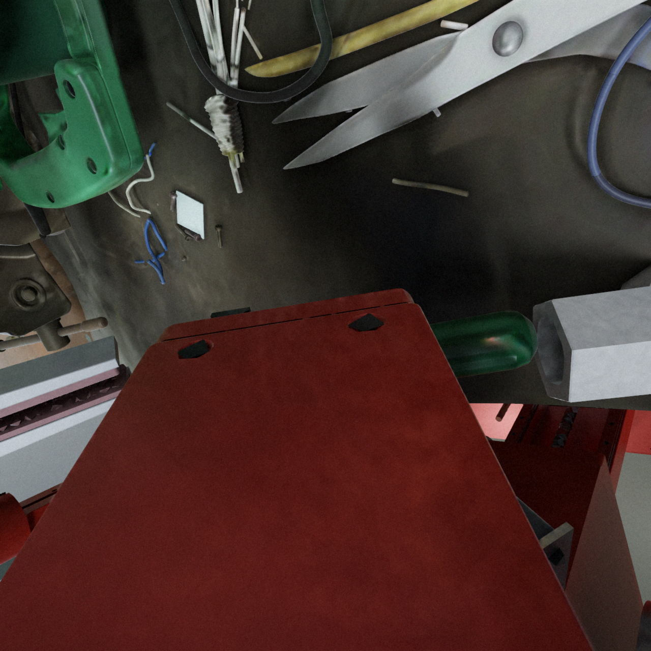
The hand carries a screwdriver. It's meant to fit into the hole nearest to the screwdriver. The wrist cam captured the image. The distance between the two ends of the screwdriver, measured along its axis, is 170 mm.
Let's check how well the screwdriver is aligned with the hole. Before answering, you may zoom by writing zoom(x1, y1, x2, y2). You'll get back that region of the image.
zoom(440, 260, 600, 420)
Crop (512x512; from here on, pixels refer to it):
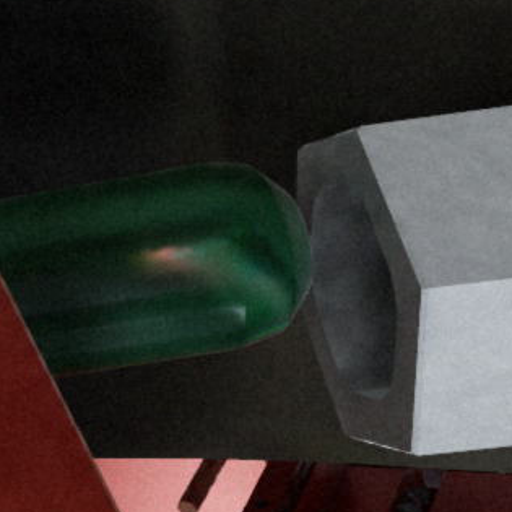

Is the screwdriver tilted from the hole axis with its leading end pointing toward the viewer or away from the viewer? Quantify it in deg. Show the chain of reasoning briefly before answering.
If it were straight, the screwdriver would be seen about 73° from end-on
It's seen about 69° from end-on
Its rear end leans 73 - 69 = 4° toward the viewer, so its leading end points away from the viewer
Final answer: 4 deg away

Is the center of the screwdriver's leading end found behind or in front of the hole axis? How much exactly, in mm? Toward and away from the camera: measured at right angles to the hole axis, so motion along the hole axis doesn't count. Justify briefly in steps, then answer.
Leading end at (298, 242), hole at (350, 290)
Gap along the axis ≈ 4.3 mm
Pushed straight in, it lands at (330, 238)
Its miss has a component of 10.9 px away from the viewer
Scale that way ≈ 2.54 px/mm
Offset = 10.9 / 2.54 = 4.3 mm
Final answer: 4.3 mm behind

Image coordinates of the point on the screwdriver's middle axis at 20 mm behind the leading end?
(153, 266)

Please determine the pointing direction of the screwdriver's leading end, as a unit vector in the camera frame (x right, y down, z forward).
[0.98, -0.17, -0.07]
